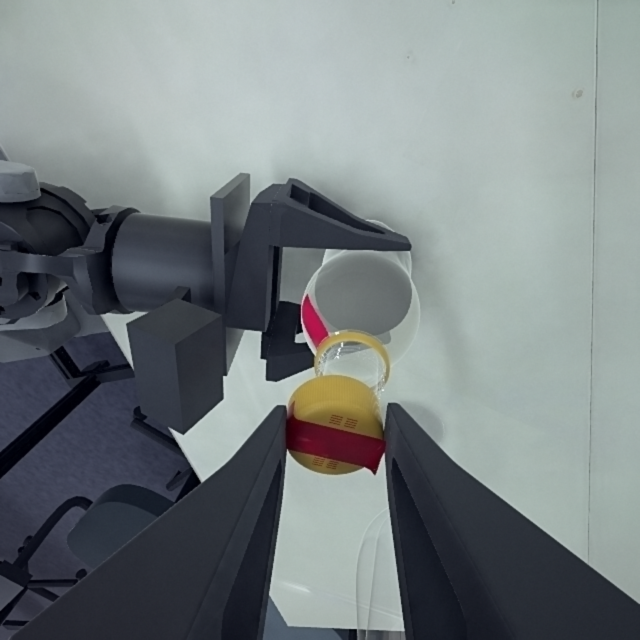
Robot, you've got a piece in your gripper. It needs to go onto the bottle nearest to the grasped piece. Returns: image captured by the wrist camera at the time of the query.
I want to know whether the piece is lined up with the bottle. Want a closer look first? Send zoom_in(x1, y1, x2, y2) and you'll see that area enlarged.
zoom_in(240, 270, 430, 460)
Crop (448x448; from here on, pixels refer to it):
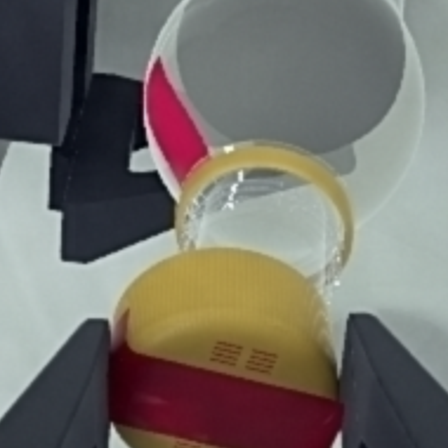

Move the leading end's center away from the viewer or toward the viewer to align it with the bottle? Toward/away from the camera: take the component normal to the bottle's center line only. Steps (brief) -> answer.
Leading end at [221, 335], bottle at [256, 278]
Gap along the axis ≈ 23.4 mm
Pushed straight on, it lands at [241, 233]
Its miss has a component of 41.4 px toward the viewer
Scale that way ≈ 4.97 px/mm
Offset = 41.4 / 4.97 = 8.3 mm
Answer: away

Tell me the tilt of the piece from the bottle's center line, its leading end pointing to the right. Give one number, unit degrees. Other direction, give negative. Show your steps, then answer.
Leading end at [221, 335]
10 mm back along its center line: [221, 390]
If it were straight, that would be at [210, 390]
The difference has a component of 11.2 px to the right
At about 7.99 px/mm, that's 11.2 / 7.99 = 1.4 mm
Its tail end leans asin(1.4 / 10) = 8° that way, so its leading end points to the left
Answer: -8

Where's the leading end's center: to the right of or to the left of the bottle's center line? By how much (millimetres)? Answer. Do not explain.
left, 3.6 mm

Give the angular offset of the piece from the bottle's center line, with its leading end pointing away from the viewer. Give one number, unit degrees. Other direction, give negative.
2

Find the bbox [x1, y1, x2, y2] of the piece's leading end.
[111, 247, 330, 415]

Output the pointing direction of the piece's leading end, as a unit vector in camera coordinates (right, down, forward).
[0.02, -0.48, 0.88]
